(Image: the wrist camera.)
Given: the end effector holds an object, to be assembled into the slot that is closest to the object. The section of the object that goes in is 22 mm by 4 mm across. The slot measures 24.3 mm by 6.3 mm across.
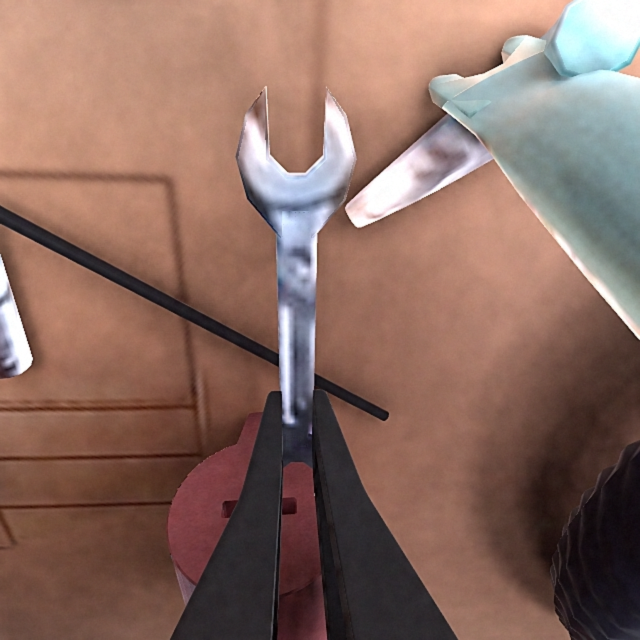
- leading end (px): (297,491)
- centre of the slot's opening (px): (259,507)
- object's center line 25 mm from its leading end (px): (297,432)
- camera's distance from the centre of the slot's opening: 16.8 cm
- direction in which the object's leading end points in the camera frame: [-0.02, 0.86, 0.52]
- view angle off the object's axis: 39.0 degrees
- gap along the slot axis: 11 mm
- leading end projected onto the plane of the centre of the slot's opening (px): (297,514)
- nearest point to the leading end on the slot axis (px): (257,485)
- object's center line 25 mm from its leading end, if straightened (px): (296,435)

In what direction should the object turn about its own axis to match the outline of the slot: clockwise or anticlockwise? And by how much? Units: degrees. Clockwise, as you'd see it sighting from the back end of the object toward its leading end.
2.4 degrees anticlockwise

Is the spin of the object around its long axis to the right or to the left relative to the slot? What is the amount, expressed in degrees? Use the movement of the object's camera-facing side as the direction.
2.4 degrees left

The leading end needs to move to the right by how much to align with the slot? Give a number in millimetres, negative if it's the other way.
-12

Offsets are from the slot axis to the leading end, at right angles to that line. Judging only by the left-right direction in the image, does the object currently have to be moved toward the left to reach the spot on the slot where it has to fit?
Yes

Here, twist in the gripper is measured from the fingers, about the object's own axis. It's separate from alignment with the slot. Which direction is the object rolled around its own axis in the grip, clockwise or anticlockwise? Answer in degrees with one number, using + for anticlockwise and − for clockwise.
-2.8

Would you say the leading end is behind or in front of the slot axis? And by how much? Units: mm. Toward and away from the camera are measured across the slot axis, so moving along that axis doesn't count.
4 mm in front

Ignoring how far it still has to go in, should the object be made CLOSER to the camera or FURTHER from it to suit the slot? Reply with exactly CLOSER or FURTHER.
FURTHER

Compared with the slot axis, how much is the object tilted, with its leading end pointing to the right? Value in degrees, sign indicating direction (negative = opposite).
-0.9

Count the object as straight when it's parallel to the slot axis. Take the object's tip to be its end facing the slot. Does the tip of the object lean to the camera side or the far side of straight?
It leans to the camera side, by 2.5°.

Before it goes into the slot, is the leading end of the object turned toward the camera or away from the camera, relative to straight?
toward
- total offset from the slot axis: 13 mm
